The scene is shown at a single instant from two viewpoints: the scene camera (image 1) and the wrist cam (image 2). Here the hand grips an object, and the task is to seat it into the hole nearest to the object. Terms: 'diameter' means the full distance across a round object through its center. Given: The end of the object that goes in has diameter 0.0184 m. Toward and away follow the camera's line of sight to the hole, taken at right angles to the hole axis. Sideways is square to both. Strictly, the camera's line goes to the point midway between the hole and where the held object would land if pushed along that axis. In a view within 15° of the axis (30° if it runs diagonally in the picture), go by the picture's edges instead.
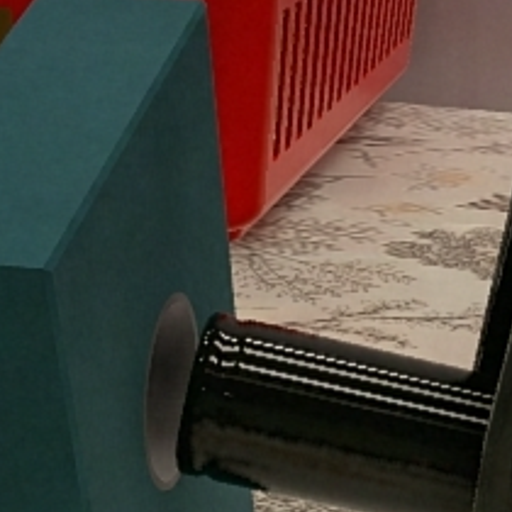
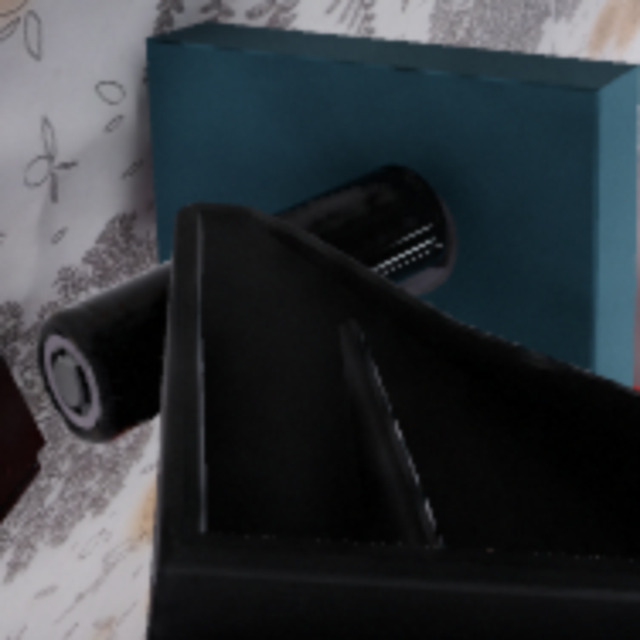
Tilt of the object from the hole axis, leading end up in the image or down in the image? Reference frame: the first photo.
Up
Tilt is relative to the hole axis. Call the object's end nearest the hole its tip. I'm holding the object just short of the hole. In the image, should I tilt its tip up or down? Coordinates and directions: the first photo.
Down
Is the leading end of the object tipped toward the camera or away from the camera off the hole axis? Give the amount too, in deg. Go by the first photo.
Toward, 12 degrees
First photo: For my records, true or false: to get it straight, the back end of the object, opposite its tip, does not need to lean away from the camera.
True
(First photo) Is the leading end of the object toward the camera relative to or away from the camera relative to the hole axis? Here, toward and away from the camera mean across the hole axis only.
Toward
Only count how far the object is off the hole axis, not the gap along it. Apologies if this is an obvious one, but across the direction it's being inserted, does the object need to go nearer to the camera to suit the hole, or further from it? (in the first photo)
further
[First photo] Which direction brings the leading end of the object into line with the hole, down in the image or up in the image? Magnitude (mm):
Down, 0.3 mm
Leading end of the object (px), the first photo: [190, 390]
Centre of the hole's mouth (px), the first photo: [172, 392]
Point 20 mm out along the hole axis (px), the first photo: [344, 406]
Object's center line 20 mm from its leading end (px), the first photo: [367, 430]
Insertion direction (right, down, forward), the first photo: [-0.99, -0.09, 0.11]
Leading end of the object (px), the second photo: [408, 214]
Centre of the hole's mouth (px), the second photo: [397, 231]
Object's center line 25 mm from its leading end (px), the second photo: [299, 267]
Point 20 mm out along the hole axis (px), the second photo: [336, 271]
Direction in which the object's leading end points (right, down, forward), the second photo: [0.75, -0.22, 0.63]
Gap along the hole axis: 3.9 mm
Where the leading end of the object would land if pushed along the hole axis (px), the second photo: [419, 207]
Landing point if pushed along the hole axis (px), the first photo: [156, 387]
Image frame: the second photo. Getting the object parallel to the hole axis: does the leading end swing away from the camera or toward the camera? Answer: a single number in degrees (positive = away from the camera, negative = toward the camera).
13
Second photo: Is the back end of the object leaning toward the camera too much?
No
